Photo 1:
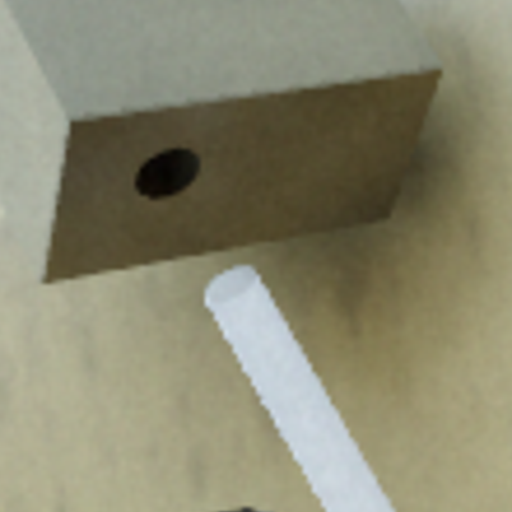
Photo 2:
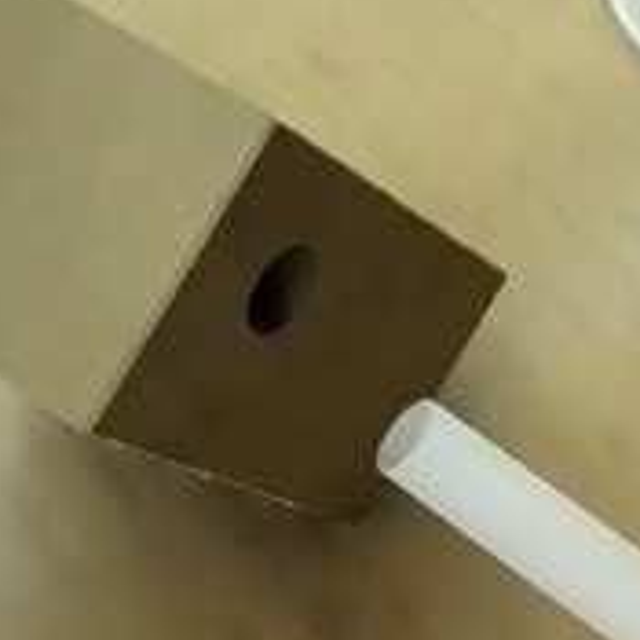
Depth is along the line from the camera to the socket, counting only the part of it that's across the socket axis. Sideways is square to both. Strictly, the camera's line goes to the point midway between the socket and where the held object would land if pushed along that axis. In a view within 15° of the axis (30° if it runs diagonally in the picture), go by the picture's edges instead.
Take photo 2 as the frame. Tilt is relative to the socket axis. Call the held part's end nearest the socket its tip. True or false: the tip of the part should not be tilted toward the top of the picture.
True
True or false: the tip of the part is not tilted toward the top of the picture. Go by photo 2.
False
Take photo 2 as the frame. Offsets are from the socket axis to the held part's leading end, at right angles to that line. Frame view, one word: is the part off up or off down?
down
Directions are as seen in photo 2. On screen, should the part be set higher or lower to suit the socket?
higher
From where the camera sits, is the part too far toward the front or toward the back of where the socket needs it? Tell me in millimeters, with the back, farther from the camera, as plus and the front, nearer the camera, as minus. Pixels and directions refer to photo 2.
+3 mm
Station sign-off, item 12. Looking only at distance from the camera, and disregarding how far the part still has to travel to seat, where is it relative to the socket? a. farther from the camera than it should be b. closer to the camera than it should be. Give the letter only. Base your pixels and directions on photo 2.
a
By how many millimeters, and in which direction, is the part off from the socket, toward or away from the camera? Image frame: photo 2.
3 mm away from the camera
